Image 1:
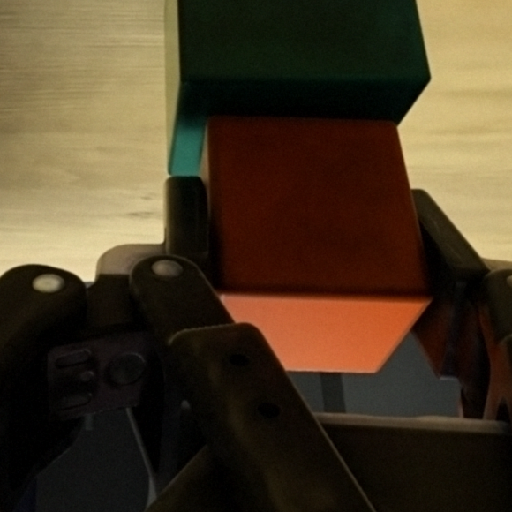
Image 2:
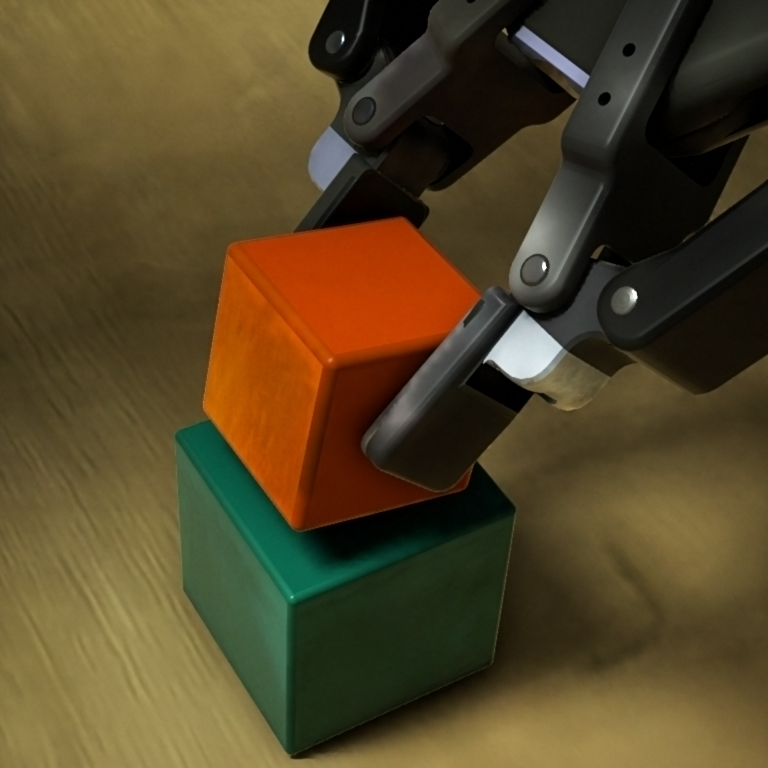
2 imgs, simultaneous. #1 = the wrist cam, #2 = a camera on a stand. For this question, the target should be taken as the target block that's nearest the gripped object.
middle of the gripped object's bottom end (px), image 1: (286, 166)
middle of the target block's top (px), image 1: (284, 135)
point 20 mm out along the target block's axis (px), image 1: (293, 220)
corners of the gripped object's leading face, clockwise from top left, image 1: (207, 111), (398, 117), (353, 212), (193, 207)
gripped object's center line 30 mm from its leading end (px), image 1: (299, 290)
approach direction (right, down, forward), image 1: [-0.01, -0.89, 0.45]
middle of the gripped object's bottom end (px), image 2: (333, 451)
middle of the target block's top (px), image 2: (343, 467)
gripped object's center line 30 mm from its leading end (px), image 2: (360, 325)
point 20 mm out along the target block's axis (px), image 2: (347, 394)
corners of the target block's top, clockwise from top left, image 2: (171, 429), (388, 350), (521, 507), (290, 603)
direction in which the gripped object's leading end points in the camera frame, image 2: [-0.19, 0.79, 0.58]
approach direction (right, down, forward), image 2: [-0.05, 0.72, 0.69]
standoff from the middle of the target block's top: 6.4 mm
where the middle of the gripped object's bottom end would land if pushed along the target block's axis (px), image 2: (332, 474)
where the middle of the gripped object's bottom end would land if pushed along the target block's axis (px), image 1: (284, 140)

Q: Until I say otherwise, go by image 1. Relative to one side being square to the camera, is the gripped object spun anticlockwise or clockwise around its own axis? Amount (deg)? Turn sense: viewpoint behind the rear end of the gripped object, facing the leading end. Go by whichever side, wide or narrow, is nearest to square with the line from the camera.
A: clockwise, 13 degrees

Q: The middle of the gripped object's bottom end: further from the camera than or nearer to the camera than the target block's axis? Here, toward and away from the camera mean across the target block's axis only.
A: further

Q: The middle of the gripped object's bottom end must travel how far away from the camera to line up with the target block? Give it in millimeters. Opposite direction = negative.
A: -2.8

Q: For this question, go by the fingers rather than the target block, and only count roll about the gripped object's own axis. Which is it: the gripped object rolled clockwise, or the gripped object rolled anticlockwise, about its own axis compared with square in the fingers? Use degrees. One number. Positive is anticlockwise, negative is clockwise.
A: 0

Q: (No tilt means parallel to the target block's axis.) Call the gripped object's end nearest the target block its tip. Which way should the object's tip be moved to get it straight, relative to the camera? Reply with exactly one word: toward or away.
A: toward

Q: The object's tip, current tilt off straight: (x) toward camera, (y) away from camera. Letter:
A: y
